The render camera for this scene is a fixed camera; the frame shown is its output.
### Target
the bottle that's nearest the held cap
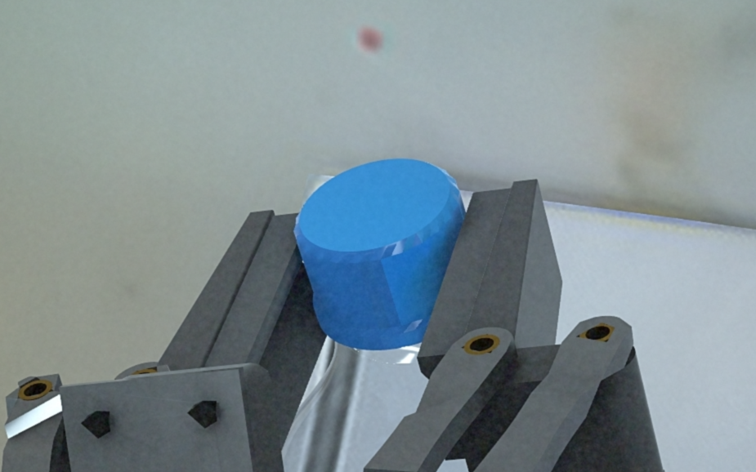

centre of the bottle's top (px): (404, 318)
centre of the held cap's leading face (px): (402, 294)
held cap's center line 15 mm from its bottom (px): (382, 230)
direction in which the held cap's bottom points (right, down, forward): [0.24, 0.80, 0.55]
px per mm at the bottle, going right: 5.4
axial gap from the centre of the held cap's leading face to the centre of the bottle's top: 6.1 mm
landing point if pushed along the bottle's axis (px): (402, 320)
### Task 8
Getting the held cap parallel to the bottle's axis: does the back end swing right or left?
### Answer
right
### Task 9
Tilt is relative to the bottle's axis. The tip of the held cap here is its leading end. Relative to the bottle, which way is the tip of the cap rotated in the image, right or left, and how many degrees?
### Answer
Right, 15 degrees
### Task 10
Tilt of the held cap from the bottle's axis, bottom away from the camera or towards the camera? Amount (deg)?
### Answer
1 degree towards
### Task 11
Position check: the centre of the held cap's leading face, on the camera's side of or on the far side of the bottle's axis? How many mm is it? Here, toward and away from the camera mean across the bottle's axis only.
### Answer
0.5 mm to the camera's side
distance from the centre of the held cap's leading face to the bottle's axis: 0.6 mm
